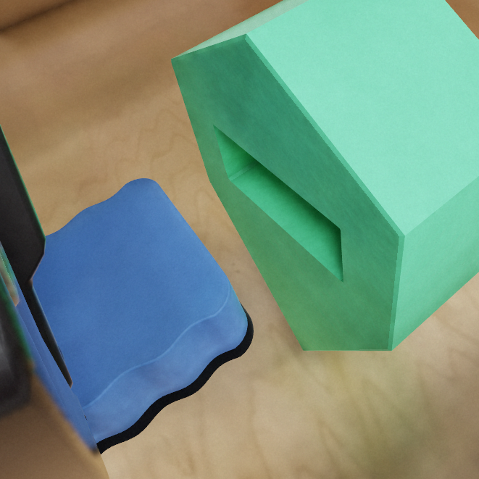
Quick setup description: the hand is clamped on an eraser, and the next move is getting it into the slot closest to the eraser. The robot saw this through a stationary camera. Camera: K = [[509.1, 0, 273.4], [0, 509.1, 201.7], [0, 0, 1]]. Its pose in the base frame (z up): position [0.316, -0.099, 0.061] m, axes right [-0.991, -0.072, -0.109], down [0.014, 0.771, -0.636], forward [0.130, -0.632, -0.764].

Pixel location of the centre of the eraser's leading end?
[204, 248]

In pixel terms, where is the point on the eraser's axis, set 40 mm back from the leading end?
[70, 339]

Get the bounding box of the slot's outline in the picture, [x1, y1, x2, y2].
[212, 123, 343, 283]

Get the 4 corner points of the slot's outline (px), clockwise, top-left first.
[212, 123], [341, 229], [343, 283], [228, 178]

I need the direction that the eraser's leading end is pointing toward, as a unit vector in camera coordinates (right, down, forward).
[0.81, -0.55, 0.21]

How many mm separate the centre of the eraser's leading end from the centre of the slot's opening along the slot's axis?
24.0 mm

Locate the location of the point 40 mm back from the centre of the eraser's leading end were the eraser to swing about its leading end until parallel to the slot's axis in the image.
[67, 342]

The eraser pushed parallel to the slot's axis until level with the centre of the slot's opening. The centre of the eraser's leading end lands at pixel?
[275, 199]

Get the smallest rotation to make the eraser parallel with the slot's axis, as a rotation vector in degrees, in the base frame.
[4, -4, 5]

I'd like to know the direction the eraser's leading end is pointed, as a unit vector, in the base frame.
[-0.78, -0.61, 0.10]

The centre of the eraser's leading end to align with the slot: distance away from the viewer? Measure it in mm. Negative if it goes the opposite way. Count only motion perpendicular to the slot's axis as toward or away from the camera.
+0.2

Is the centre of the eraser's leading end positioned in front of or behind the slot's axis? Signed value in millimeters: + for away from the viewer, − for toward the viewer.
-0.2

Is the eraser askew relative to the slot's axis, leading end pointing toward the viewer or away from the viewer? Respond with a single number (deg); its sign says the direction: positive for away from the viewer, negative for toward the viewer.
-7.5

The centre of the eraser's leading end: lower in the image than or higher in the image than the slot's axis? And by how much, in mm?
0.0 mm

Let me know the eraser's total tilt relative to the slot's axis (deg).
7.6°
